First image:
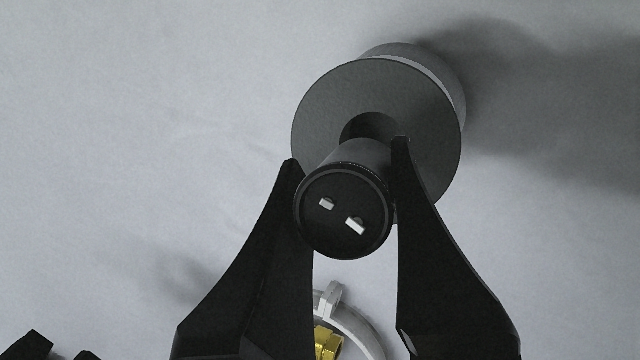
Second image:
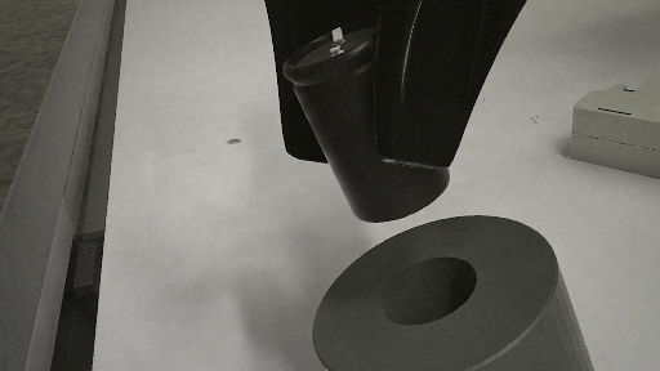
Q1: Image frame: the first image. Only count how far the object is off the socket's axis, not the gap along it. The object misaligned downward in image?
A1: Yes
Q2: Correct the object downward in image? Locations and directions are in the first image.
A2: No
